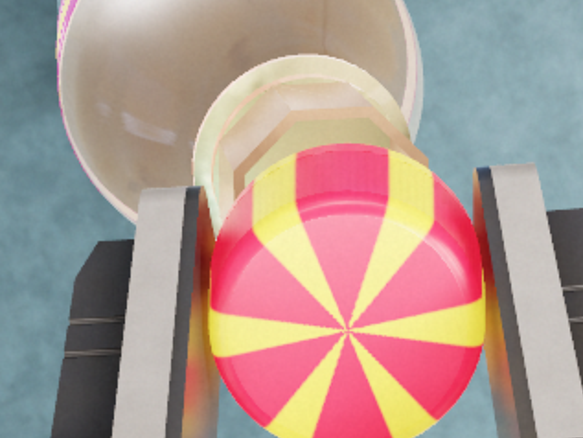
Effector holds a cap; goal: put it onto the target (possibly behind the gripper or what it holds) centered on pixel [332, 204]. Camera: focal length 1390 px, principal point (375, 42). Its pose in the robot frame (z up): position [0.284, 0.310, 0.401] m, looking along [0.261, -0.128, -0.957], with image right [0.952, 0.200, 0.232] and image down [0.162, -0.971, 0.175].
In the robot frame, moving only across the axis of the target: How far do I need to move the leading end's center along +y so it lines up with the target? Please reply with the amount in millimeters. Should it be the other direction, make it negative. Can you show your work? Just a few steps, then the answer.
Move right ≈ 0.0 mm, along [0.98, 0.21, 0.00]
Move down in the image ≈ -5.8 mm, along [0.21, -0.98, 0.00]
y: 0.0 × 0.21 + -5.8 × -0.98 = 5.7 mm
=> 5.7
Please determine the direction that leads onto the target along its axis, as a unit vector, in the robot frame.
[0.00, 0.00, -1.00]
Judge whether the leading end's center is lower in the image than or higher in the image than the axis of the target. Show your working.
Leading end at (347, 272), target at (332, 204)
Gap along the axis ≈ 8.3 mm
Pushed straight on, it lands at (332, 250)
Its miss has a component of 45.4 px down in the image
Scale that way ≈ 7.79 px/mm
Offset = 45.4 / 7.79 = 5.8 mm
=> Lower
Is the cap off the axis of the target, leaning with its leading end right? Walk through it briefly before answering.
Leading end at (347, 272)
10 mm back along its center line: (347, 303)
If it were straight, that would be at (366, 302)
The difference has a component of 18.9 px left
At about 8.83 px/mm, that's 18.9 / 8.83 = 2.1 mm
Its tail end leans asin(2.1 / 10) = 12° that way, so its leading end points right
=> Yes
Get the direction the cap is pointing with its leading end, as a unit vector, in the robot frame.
[0.21, 0.04, -0.98]
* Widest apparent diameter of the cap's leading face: 268 px
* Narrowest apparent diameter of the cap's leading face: 255 px
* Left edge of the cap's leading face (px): (212, 273)
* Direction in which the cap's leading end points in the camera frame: [-0.02, -0.17, 0.98]
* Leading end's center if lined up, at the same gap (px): (347, 225)
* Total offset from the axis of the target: 5.8 mm
